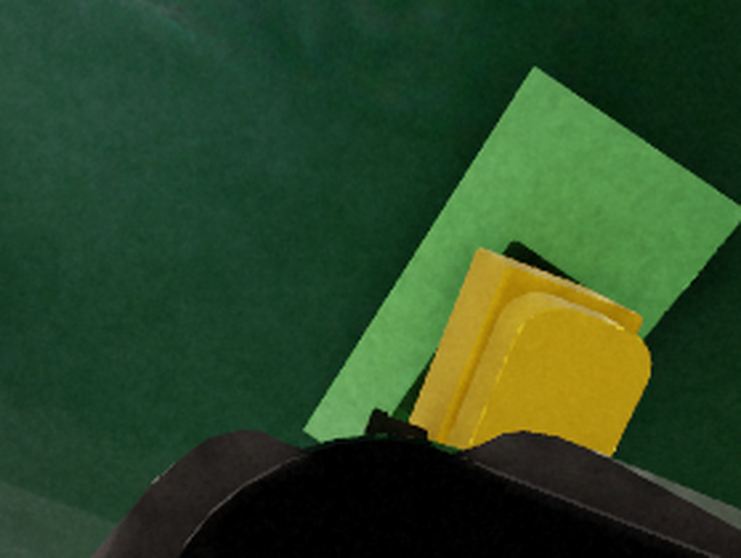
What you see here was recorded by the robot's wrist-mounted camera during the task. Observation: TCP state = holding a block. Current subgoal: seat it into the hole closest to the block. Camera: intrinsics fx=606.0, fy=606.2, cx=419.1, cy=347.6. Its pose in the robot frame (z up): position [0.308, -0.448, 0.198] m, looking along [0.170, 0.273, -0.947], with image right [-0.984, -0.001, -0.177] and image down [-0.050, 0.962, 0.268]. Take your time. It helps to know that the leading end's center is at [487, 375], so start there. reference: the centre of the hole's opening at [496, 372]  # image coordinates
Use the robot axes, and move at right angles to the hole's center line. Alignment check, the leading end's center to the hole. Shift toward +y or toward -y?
+y
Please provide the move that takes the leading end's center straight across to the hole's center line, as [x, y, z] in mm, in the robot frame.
[-2.1, 1.7, 0.0]
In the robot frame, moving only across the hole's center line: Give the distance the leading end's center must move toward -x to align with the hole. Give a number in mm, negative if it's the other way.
2
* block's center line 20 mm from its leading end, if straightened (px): [481, 401]
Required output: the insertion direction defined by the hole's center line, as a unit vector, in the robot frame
[0.00, 0.00, -1.00]
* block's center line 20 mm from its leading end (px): [501, 400]
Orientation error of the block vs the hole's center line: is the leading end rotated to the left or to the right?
left
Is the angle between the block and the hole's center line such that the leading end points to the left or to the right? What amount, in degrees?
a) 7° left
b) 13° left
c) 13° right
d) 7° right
b
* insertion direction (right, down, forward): [0.18, -0.27, 0.95]
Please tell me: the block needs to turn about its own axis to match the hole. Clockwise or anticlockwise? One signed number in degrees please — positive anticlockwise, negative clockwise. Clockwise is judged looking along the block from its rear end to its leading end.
-12
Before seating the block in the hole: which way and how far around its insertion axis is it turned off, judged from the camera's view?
counterclockwise 12°
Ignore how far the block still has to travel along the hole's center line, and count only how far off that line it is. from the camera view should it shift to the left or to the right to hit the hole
to the right
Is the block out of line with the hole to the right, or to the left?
left
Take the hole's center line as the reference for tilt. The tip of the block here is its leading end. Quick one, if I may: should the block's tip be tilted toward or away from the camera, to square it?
Toward
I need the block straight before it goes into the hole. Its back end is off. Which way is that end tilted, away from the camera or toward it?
Toward the camera.
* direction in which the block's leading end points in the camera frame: [-0.06, -0.26, 0.96]
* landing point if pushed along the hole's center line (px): [489, 366]
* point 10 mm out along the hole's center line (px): [494, 383]
